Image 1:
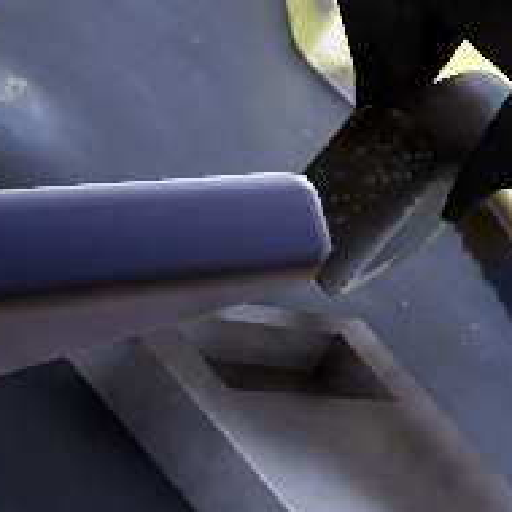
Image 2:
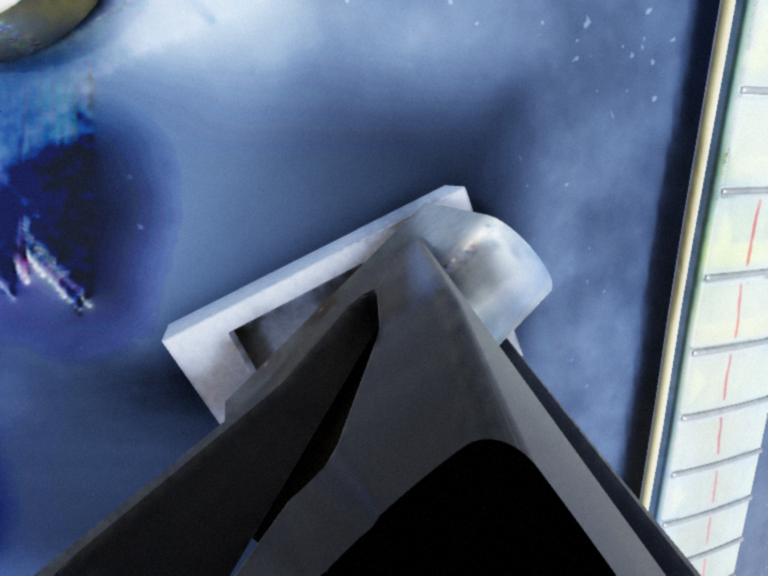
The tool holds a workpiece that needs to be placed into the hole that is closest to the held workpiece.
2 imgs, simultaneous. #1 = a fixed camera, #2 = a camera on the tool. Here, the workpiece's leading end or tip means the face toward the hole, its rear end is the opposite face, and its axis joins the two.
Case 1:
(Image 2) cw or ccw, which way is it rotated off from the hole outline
ccw
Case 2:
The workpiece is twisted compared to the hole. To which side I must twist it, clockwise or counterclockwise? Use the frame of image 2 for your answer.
Clockwise
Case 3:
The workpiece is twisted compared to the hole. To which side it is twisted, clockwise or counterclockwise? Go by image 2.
Counterclockwise
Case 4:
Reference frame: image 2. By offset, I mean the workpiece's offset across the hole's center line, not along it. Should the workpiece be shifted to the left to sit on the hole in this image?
No
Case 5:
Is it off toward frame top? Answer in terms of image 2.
Yes
